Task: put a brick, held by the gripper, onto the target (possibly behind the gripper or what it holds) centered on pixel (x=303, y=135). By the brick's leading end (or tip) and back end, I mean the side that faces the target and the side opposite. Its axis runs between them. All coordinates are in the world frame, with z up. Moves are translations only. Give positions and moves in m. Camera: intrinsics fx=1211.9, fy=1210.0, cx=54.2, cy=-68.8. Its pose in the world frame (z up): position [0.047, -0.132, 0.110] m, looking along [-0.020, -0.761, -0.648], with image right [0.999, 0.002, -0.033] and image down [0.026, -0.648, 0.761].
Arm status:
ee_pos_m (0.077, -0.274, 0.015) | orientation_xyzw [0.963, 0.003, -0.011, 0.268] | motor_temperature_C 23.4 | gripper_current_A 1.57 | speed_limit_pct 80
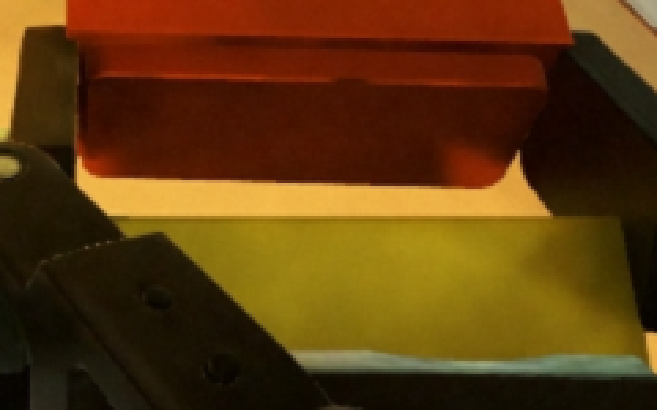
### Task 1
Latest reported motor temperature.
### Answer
23.4 C
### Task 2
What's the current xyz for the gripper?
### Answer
(0.077, -0.274, 0.015)
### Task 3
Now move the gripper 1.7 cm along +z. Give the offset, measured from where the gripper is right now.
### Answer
(0.000, 0.000, 0.017)
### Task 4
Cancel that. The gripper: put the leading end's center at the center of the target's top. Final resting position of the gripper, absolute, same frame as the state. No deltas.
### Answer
(0.077, -0.274, 0.000)
